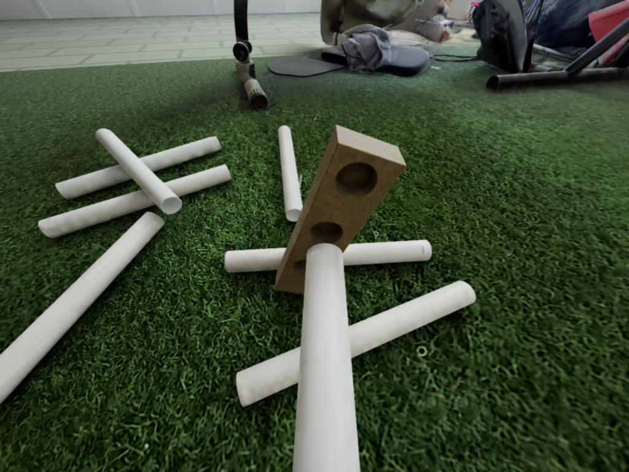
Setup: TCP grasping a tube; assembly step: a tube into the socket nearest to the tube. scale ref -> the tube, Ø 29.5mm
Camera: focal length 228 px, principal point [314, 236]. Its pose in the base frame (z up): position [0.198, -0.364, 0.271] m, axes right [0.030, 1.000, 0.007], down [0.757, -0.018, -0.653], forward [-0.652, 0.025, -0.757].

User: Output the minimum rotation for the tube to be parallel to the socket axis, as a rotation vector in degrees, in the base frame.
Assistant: [0, 5, 1]
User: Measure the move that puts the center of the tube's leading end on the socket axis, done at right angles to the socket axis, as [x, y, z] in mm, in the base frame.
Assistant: [0.1, 1.9, 0.3]
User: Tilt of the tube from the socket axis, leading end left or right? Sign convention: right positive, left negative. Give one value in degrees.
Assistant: +1
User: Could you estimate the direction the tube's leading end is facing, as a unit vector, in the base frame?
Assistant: [-0.99, 0.06, -0.08]
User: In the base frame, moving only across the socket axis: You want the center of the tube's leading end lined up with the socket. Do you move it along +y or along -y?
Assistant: +y
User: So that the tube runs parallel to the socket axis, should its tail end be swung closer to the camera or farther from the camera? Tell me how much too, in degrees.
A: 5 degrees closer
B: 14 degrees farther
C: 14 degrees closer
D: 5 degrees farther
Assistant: D
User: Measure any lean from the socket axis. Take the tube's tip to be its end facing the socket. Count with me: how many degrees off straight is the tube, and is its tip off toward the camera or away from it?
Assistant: 5 degrees, away from the camera.
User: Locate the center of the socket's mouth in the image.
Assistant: [326, 233]
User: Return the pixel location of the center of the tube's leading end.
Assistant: [324, 255]
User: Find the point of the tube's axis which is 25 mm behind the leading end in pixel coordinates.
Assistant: [324, 280]
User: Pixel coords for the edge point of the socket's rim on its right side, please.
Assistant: [343, 232]
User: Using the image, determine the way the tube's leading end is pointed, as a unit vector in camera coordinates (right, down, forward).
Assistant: [0.03, -0.70, 0.71]
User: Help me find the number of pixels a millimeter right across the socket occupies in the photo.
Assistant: 1.1
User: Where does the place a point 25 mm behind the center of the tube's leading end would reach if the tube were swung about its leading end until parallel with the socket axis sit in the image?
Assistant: [325, 282]
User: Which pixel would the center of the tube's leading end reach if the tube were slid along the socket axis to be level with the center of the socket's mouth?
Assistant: [323, 233]
